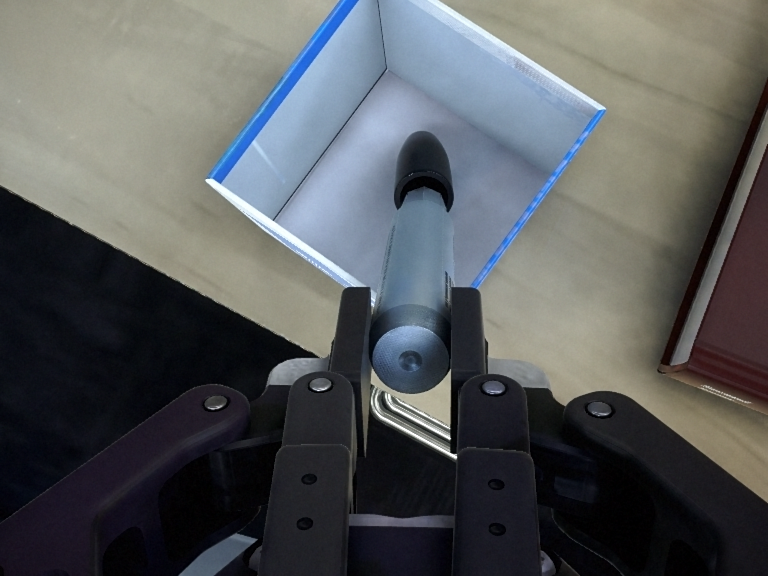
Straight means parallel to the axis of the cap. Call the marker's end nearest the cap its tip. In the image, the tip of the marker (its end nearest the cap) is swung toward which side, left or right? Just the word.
right
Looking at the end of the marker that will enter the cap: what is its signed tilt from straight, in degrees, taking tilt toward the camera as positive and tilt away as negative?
-10°
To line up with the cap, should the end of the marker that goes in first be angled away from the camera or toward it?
toward
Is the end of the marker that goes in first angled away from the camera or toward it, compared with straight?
away
